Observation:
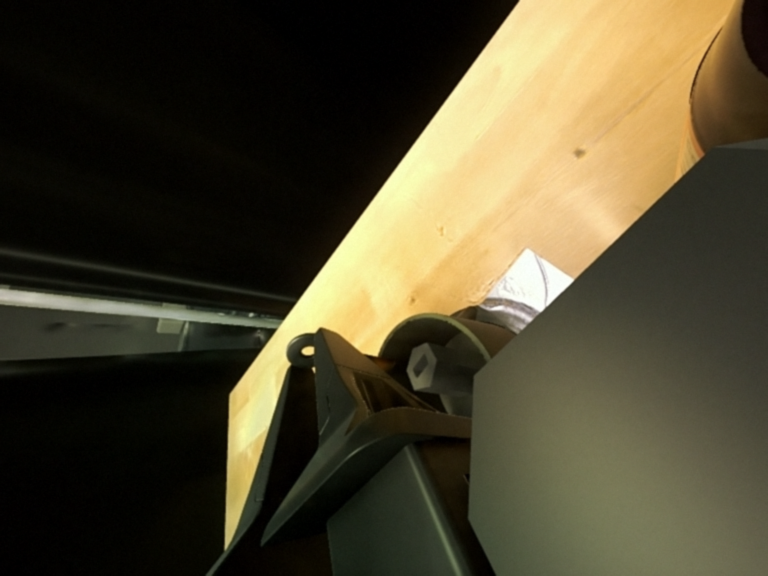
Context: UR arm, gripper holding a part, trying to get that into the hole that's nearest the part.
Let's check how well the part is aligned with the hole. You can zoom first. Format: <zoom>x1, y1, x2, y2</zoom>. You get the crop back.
<zoom>350, 330, 450, 430</zoom>
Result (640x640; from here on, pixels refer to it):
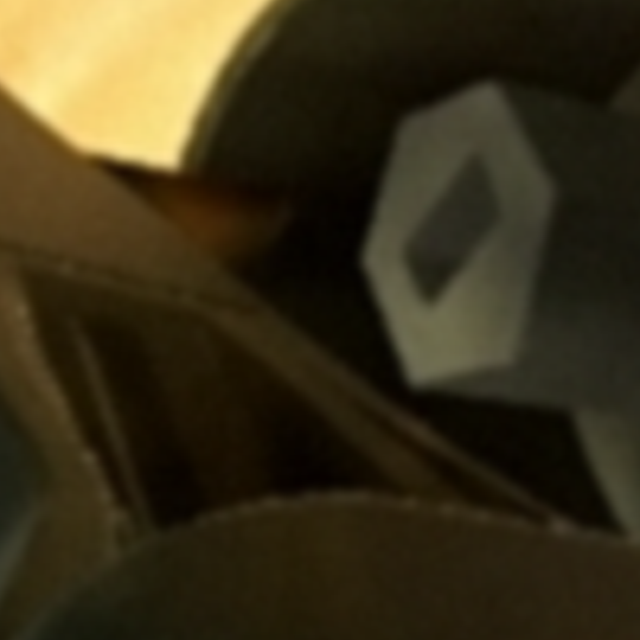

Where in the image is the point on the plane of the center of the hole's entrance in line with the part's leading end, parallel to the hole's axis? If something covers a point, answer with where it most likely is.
(452, 266)

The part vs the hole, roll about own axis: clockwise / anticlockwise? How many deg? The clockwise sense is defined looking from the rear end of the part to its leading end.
Anticlockwise, 4°

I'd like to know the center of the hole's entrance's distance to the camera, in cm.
14.7 cm

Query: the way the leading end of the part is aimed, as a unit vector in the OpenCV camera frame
[0.85, 0.29, 0.43]

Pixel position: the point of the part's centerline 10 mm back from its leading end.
(174, 215)

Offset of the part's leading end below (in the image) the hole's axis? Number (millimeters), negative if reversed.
3.0

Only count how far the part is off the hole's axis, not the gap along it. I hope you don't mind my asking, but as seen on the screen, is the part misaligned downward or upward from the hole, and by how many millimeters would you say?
Downward, 3.0 mm

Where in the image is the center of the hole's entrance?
(451, 230)

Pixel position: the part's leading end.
(277, 234)

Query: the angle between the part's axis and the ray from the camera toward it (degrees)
58°
